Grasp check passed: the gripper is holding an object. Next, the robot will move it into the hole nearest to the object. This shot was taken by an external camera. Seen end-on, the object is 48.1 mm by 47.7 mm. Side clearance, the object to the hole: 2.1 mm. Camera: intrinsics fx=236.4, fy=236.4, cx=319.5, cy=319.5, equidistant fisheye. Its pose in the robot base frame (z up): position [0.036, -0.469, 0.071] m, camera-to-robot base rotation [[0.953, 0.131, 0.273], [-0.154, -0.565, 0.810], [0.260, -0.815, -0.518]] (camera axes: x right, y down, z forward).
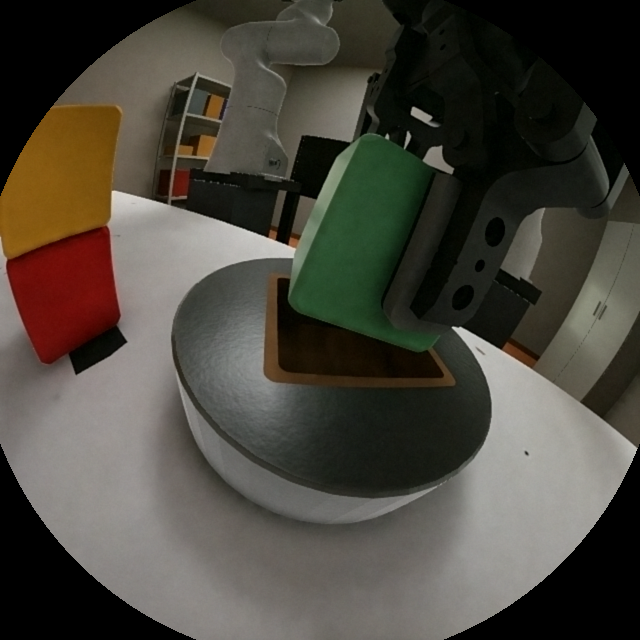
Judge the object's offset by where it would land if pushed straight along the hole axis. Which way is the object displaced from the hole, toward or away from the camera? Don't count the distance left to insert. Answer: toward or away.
away
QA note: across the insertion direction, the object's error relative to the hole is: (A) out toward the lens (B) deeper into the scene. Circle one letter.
B
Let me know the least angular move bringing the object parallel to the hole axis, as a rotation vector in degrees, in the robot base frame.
[0, -8, 0]
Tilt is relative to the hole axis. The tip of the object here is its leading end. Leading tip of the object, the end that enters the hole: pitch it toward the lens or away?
Away
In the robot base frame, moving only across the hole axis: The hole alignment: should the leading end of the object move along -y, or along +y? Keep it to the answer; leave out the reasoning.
-y
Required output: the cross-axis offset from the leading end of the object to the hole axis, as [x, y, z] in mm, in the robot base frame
[-0.5, -8.7, 0.0]
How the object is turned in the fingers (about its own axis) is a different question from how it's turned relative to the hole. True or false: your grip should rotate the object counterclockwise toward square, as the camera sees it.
True
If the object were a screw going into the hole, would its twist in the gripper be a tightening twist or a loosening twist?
It would be a tightening twist of 6 degrees.
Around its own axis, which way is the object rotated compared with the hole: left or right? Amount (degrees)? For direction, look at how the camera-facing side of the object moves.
left, 6°
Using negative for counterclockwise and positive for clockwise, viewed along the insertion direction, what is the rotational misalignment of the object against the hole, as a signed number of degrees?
+6°
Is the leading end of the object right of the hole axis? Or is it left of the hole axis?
left
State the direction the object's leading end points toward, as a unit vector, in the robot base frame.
[-0.14, 0.00, -0.99]
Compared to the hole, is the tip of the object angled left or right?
Left.
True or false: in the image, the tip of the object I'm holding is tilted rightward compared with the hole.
False
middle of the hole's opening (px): [353, 321]
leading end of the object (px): [351, 299]
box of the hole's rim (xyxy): [277, 276, 446, 378]
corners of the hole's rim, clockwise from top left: [277, 276], [388, 297], [446, 378], [278, 371]
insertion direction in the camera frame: [-0.26, 0.81, 0.52]
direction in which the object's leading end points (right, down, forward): [-0.40, 0.79, 0.47]
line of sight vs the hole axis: 61°
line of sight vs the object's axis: 70°
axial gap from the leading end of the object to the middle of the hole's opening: 0.37 cm
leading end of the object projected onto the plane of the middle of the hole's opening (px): [348, 308]
